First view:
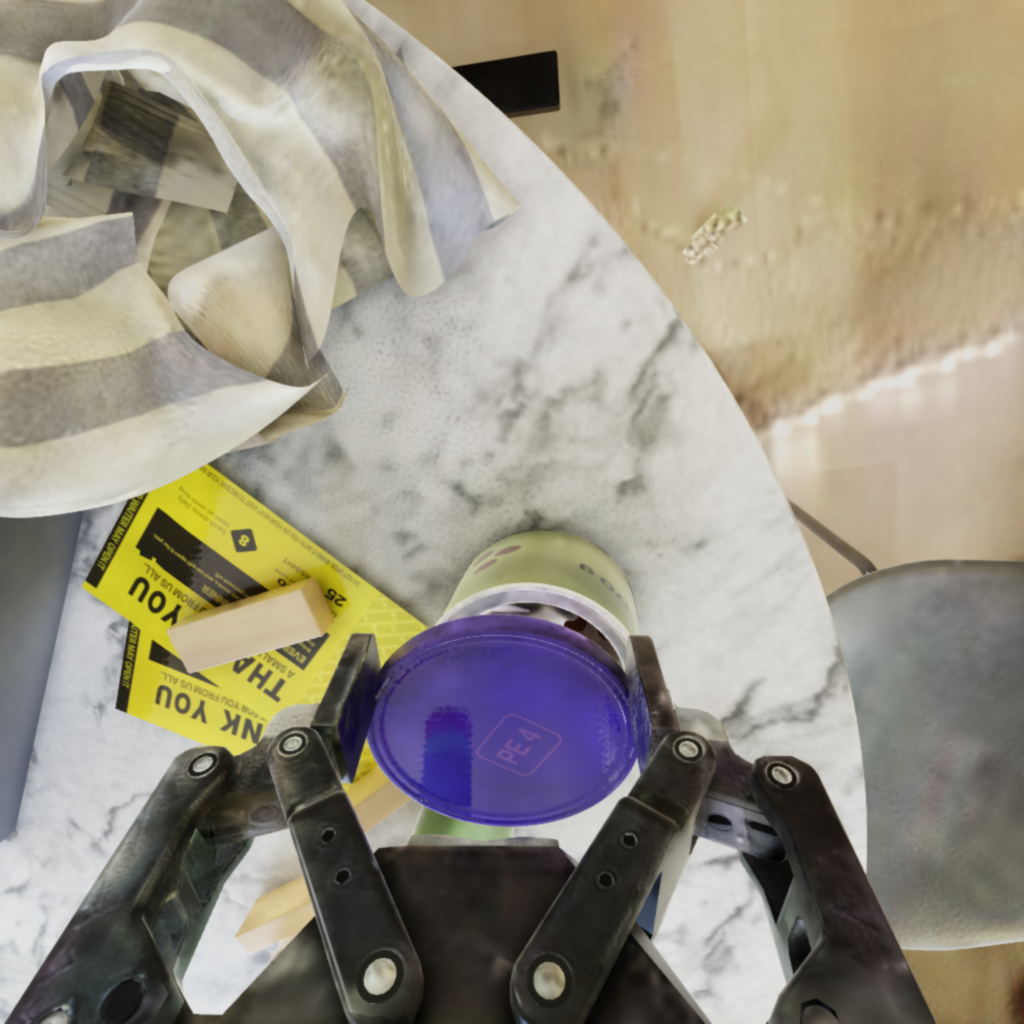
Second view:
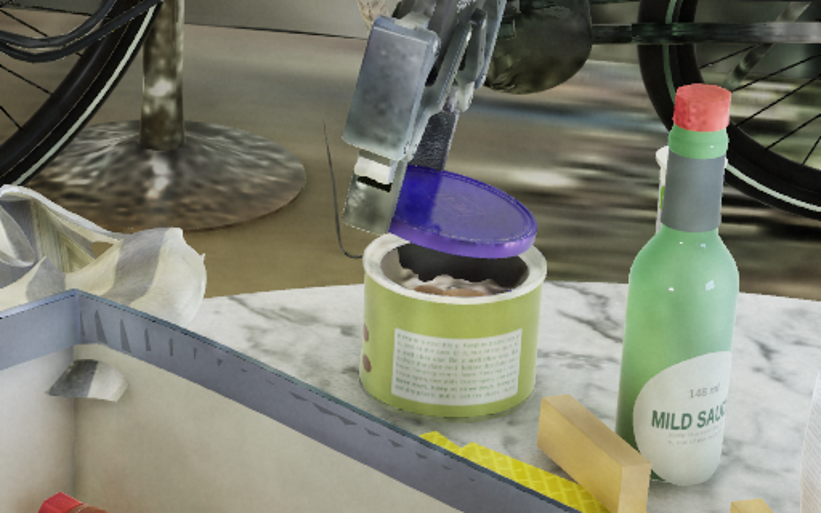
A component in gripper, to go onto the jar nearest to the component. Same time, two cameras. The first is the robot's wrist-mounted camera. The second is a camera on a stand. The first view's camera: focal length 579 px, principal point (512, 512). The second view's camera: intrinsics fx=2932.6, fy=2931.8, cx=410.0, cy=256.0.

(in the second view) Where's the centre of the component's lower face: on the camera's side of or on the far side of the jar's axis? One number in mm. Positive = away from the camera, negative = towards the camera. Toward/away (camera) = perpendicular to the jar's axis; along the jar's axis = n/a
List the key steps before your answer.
The second view: leading end at (442, 217), jar at (455, 259)
The first view: leading end at (503, 721), jar at (530, 695)
Let g be the gap along the axis, d the offset away from the second view's camera, and s the offset to the right in the second view
s ≈ -6.7 mm
In the second view it looks 19.0 mm out along the axis: 0.91 g + 0.41 d = 19.0
In the first view it looks -7.0 mm across the axis (right is positive): 0.91 d + 0.4 s = -7.0
Solving: g = 23.0 mm, d = -4.7 mm
Answer: -4.7

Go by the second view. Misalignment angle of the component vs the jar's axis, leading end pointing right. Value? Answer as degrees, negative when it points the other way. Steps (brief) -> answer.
Leading end at (442, 217)
10 mm back along its center line: (448, 197)
If it were straight, that would be at (443, 197)
The difference has a component of 4.4 px right
At about 2.19 px/mm, that's 4.4 / 2.19 = 2.0 mm
Its back end leans asin(2.0 / 10) = 12° that way, so its leading end points left
Answer: -12

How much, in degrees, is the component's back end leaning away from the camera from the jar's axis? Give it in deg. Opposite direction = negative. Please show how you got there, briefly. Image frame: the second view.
If it were straight, the component would be seen about 67° from end-on
It's seen about 70° from end-on
Its back end leans 70 - 67 = 3° away from the camera, so its leading end points towards the camera
Answer: 3

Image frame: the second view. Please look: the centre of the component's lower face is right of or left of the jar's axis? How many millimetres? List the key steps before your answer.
Leading end at (442, 217), jar at (455, 259)
Gap along the axis ≈ 22.9 mm
Pushed straight on, it lands at (440, 262)
Its miss has a component of 14.6 px left
Scale that way ≈ 2.16 px/mm
Offset = 14.6 / 2.16 = 6.8 mm
Answer: 6.8 mm left
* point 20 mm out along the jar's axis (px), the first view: (523, 730)
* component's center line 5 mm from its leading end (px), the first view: (502, 733)
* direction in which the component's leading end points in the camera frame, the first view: [0.04, -0.46, 0.89]
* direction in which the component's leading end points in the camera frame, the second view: [-0.25, 0.90, 0.36]
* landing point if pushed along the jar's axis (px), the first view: (512, 681)
